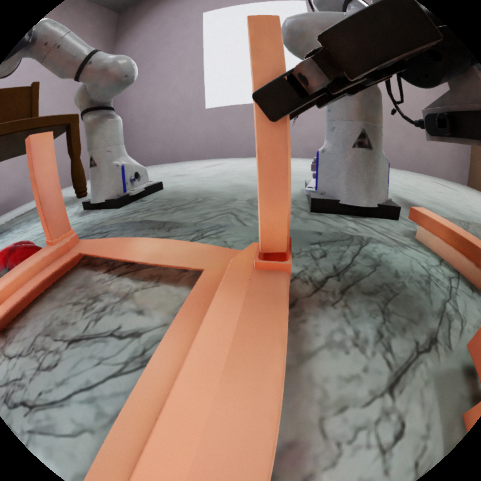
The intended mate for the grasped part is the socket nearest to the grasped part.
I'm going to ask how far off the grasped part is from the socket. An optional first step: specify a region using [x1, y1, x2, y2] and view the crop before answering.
[200, 80, 420, 300]
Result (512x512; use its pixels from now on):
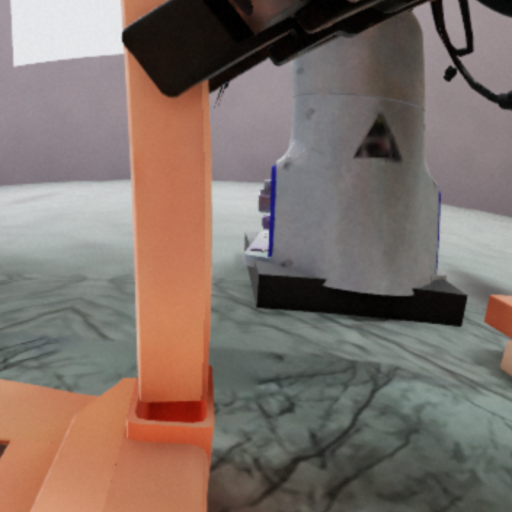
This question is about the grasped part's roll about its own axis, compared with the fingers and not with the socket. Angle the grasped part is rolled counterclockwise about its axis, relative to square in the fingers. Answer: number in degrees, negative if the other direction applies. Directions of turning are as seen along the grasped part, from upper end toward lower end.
8
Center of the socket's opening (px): [173, 389]
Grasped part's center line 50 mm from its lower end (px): [167, 215]
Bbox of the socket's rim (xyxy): [132, 362, 207, 424]
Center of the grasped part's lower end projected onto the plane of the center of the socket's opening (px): [169, 374]
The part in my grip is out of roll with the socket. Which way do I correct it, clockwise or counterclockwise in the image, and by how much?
Clockwise, by 8°.
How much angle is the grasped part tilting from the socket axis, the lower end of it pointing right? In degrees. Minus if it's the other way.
1
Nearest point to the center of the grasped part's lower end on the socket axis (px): [173, 389]
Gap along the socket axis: 0.2 mm
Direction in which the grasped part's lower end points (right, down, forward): [0.06, 0.90, 0.43]
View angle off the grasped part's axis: 64°
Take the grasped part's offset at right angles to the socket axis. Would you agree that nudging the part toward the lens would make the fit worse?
No
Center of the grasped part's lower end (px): [169, 374]
